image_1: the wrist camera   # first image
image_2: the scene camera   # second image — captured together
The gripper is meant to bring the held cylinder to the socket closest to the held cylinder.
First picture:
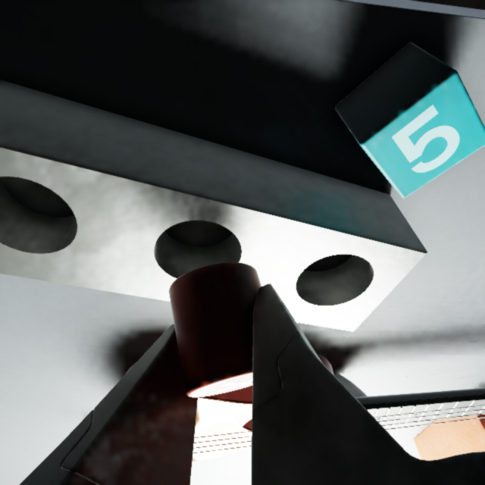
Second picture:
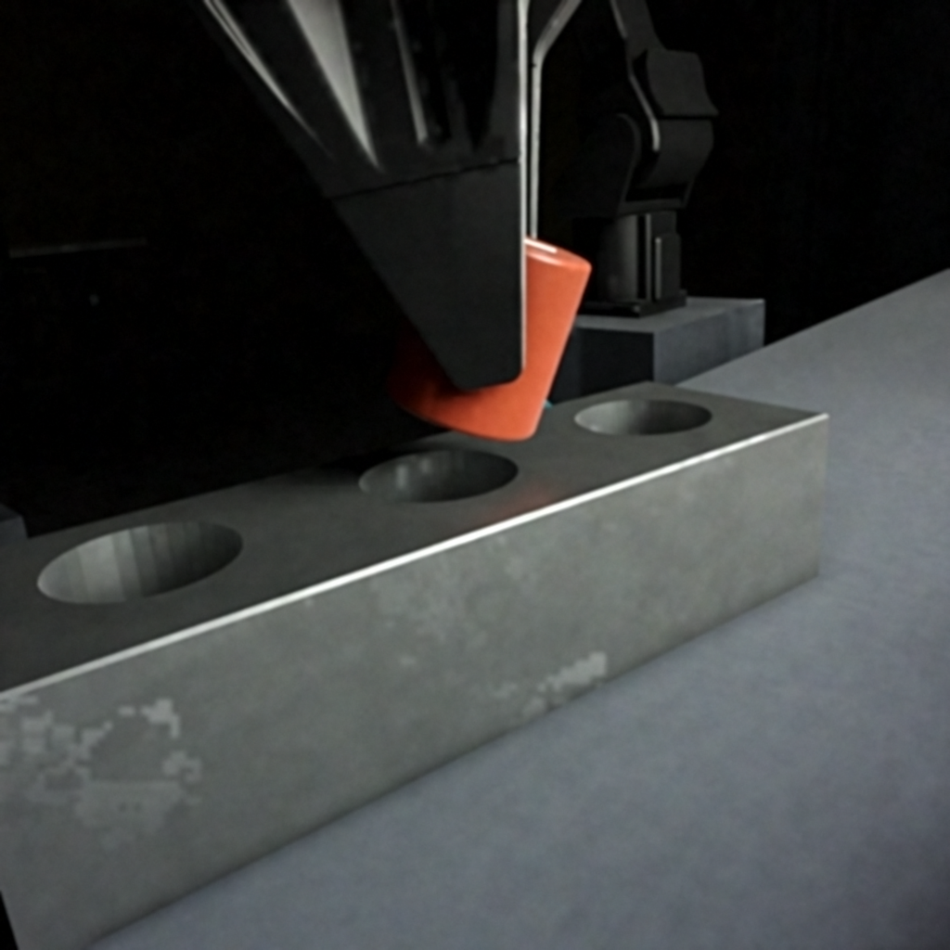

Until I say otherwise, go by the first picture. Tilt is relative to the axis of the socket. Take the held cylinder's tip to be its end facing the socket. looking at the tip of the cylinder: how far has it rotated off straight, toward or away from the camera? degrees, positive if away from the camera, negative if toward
-19°

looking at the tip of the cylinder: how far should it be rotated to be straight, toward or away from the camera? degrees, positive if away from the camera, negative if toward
+19°

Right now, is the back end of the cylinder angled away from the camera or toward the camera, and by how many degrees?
Away from the camera, 19 degrees

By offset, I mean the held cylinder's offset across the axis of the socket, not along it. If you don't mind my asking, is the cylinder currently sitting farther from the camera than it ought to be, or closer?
farther

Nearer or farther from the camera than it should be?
farther

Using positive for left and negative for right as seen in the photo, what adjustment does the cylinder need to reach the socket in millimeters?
+5.2 mm

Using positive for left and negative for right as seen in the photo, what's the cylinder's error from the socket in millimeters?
-5.2 mm

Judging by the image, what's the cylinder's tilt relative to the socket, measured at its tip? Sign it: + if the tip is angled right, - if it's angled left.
-12°

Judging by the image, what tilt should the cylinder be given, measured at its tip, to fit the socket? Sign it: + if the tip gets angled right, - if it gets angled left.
12°
